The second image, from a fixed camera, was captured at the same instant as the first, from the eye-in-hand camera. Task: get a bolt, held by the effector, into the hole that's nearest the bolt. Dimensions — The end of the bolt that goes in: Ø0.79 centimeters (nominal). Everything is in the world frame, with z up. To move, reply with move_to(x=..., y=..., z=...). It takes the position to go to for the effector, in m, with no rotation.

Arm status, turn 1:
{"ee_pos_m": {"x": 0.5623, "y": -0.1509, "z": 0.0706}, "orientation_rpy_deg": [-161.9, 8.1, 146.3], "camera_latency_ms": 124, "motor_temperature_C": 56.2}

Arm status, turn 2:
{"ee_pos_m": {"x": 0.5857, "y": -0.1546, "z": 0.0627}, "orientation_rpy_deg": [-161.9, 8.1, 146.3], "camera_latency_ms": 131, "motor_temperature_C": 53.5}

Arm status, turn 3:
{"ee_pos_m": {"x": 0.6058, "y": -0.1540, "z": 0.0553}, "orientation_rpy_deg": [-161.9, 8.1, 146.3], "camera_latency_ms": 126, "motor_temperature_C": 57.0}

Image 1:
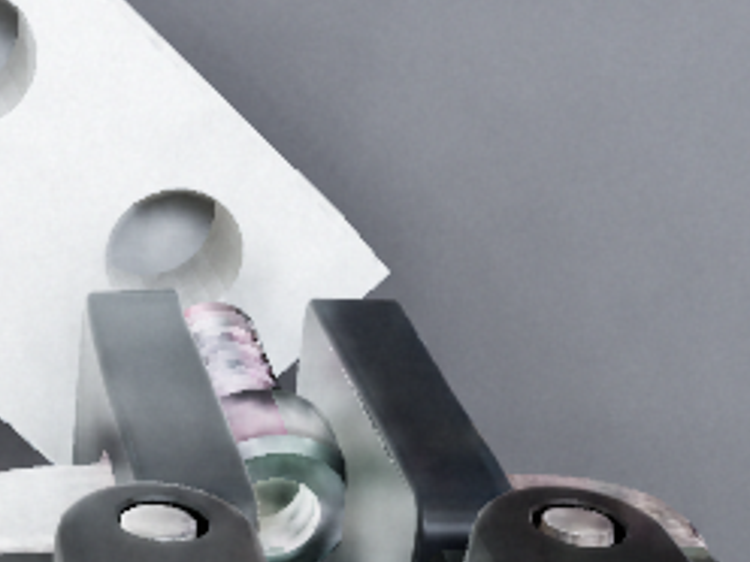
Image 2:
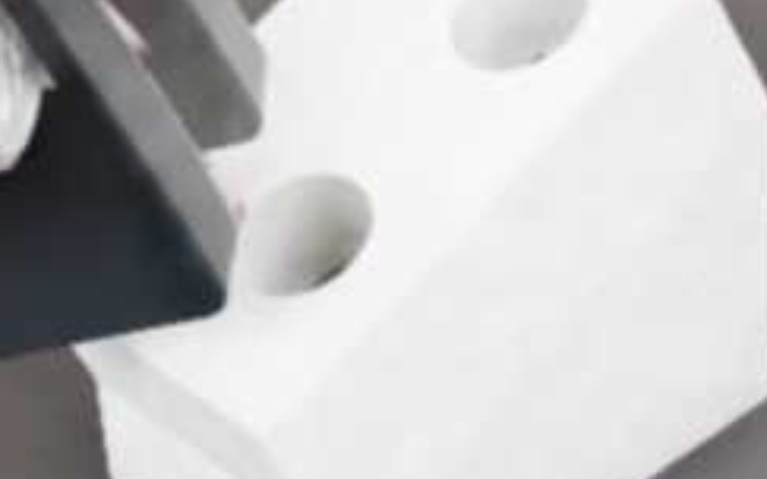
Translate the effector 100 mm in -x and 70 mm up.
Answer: move_to(x=0.5058, y=-0.1540, z=0.1253)
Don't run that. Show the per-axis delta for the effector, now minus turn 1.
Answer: {"x": 0.0435, "y": -0.0031, "z": -0.0153}
